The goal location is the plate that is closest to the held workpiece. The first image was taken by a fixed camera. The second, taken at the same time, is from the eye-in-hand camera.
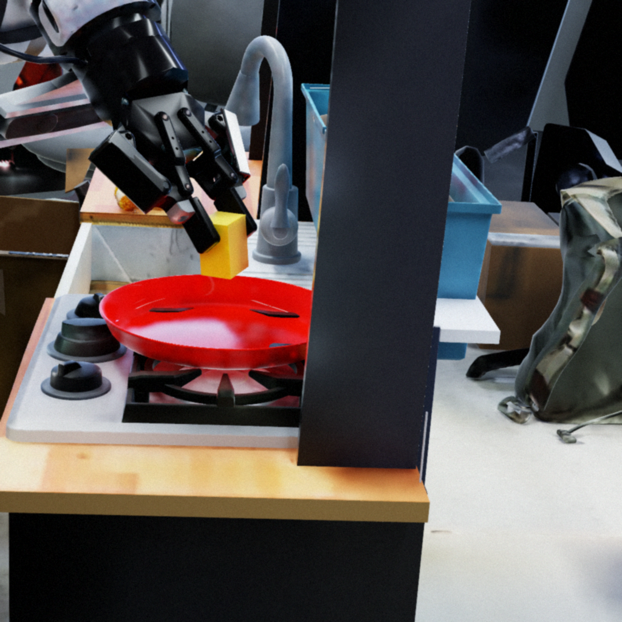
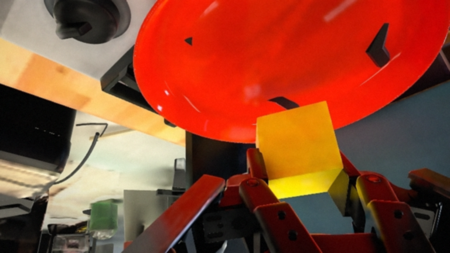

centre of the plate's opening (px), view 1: (222, 308)
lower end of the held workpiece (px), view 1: (225, 270)
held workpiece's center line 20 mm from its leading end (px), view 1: (223, 244)
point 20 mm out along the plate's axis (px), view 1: (223, 283)
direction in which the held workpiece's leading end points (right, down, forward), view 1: [0.04, 0.96, 0.27]
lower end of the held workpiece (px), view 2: (287, 123)
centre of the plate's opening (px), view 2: (282, 81)
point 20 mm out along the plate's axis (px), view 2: (286, 107)
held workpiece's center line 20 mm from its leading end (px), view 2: (291, 152)
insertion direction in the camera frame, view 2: [-0.05, -0.87, 0.48]
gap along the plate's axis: 3.01 cm
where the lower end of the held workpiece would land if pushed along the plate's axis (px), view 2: (280, 83)
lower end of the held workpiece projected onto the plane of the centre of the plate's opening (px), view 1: (223, 309)

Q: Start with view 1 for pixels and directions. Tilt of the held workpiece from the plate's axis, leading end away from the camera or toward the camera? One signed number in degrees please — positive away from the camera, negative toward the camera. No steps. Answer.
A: -2

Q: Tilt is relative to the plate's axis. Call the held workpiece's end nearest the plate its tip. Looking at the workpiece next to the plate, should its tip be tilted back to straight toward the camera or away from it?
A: Its tip should be tilted back away from the camera.

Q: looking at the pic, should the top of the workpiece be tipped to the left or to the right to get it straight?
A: right

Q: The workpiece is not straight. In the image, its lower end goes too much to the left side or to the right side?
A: right
